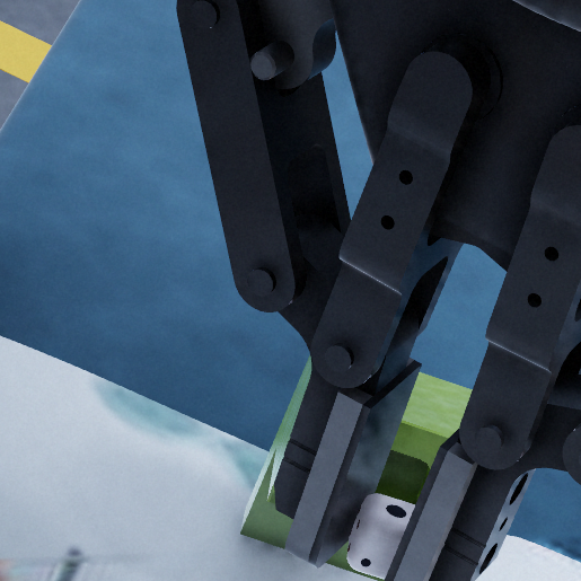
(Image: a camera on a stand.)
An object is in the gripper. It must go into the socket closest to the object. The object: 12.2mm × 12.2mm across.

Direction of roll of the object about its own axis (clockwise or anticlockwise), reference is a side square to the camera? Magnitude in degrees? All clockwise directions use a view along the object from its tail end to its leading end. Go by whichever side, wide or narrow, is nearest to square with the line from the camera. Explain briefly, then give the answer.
Across its leading end, its midline runs from (357, 510) to (416, 528)
Square to the camera, that would run from (356, 517) to (417, 522)
So it's rolled about 15° clockwise
Answer: Clockwise, 15 degrees
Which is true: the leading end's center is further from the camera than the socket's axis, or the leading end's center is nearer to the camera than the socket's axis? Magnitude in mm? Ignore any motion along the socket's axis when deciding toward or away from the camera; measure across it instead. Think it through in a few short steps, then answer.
Leading end at (386, 519), socket at (388, 483)
Gap along the axis ≈ 20.8 mm
Pushed straight in, it lands at (391, 472)
Its miss has a component of 11.6 px nearer to the camera
Scale that way ≈ 4.69 px/mm
Offset = 11.6 / 4.69 = 2.5 mm
Answer: Nearer, 2.5 mm
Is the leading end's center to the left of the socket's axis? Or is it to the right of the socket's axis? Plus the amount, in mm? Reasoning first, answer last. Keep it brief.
Leading end at (386, 519), socket at (388, 483)
Gap along the axis ≈ 20.8 mm
Pushed straight in, it lands at (391, 472)
Its miss has a component of 1.7 px to the right
Scale that way ≈ 5.19 px/mm
Offset = 1.7 / 5.19 = 0.3 mm
Answer: Right, 0.3 mm
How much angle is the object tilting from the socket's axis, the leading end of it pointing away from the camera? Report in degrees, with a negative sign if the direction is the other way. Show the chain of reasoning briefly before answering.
If it were straight, the object would be seen about 26° from end-on
It's seen about 32° from end-on
Its tail end leans 32 - 26 = 6° further from the camera, so its leading end points nearer to the camera
Answer: -6
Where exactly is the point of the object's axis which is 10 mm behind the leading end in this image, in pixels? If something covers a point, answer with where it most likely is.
(384, 548)
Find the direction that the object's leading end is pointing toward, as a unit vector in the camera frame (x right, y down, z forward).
[0.06, -0.52, 0.85]
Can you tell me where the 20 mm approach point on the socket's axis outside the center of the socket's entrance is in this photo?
(384, 529)
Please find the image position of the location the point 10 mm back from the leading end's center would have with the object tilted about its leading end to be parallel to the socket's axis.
(384, 543)
